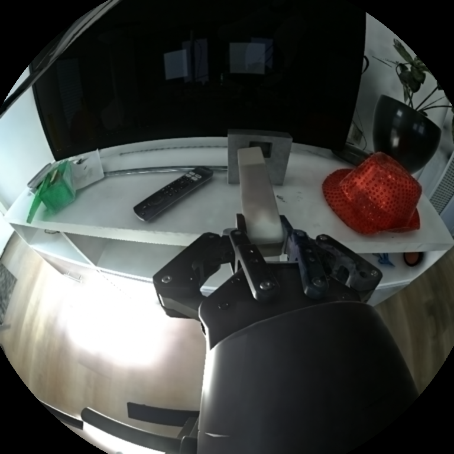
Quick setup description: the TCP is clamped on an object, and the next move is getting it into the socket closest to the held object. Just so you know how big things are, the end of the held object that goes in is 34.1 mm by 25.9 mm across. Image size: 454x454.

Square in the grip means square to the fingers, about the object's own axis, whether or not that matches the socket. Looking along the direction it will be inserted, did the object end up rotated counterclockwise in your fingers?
Yes
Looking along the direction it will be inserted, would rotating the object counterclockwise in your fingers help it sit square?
No
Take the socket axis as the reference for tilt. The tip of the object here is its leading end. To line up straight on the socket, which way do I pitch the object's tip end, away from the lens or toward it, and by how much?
Away from the lens, 4°
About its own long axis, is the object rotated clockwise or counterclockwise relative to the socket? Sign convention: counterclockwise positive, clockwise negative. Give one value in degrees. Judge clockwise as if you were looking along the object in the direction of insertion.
10
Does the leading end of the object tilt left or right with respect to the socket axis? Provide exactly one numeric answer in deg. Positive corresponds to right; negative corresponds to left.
1
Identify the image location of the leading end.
(249, 154)
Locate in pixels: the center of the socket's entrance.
(260, 149)
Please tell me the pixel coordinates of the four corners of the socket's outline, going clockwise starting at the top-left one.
(249, 141), (272, 142), (270, 158), (248, 156)
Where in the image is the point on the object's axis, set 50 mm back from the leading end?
(252, 174)
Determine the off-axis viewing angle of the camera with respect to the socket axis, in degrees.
26 degrees
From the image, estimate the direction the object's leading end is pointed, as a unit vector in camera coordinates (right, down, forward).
[0.02, -0.80, 0.60]
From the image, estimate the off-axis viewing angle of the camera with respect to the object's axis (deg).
30 degrees
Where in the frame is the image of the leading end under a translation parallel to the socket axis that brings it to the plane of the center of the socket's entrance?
(248, 150)
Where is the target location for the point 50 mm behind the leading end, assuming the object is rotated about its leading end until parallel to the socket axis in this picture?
(252, 172)
